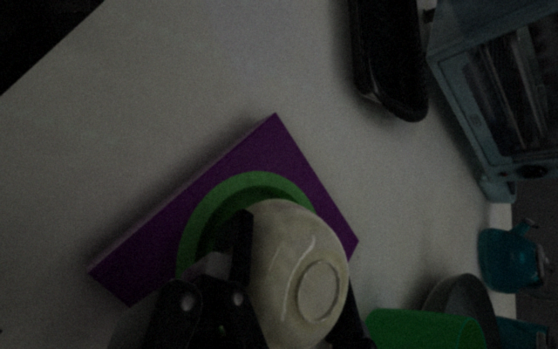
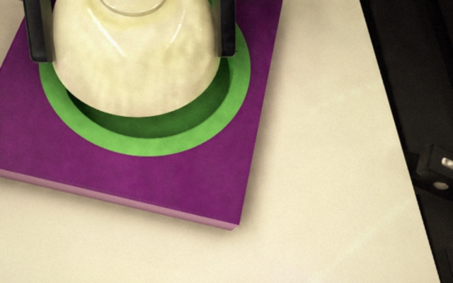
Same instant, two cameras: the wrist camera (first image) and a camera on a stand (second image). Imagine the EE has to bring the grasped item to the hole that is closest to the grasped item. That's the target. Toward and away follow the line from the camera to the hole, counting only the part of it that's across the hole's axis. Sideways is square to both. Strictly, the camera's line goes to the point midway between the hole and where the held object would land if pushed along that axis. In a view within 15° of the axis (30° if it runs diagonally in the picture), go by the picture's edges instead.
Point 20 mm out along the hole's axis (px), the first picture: (287, 262)
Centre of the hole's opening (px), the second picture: (149, 58)
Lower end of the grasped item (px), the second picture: (138, 45)
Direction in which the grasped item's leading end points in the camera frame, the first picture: [-0.59, 0.03, 0.81]
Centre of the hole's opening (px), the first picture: (265, 257)
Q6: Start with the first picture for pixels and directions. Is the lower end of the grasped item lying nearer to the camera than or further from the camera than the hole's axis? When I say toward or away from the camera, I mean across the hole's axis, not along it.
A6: Further
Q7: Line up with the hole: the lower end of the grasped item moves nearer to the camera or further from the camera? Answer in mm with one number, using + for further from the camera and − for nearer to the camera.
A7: -4.0
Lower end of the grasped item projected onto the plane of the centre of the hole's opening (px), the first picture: (268, 267)
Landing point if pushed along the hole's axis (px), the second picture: (138, 51)
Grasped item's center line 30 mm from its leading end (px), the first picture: (310, 285)
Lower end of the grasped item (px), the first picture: (274, 268)
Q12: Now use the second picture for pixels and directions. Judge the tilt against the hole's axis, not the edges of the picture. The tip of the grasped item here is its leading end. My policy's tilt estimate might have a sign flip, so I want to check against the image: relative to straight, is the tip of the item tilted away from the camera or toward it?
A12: The tip is tilted toward the camera.
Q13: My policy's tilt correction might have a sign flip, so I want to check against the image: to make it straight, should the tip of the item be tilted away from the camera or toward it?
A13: The tip should be tilted away from the camera.
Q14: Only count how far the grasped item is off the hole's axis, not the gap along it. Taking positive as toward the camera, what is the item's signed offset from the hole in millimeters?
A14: -4.1 mm
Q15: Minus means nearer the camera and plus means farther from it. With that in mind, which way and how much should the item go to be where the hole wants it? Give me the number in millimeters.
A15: -4.1 mm
